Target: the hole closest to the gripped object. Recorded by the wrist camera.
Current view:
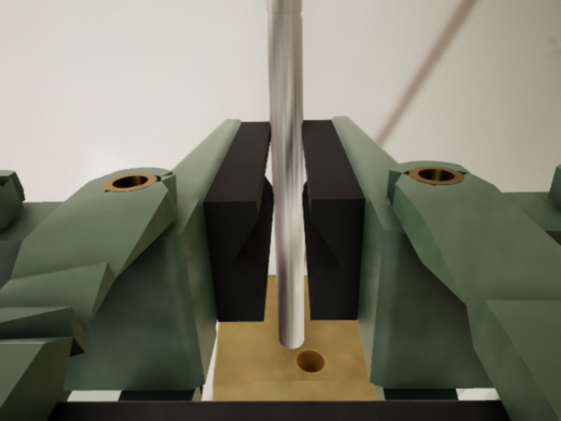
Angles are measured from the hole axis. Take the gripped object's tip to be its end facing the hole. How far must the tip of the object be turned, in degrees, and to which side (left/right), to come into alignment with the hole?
5 degrees, left

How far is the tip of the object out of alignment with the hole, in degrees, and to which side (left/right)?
5 degrees, right

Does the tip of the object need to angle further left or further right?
Further left

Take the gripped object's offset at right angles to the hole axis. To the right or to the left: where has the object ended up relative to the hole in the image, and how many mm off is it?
To the left, 7.0 mm

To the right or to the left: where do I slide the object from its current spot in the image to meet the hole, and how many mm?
To the right, 7.0 mm

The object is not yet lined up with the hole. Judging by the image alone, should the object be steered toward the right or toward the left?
Toward the right
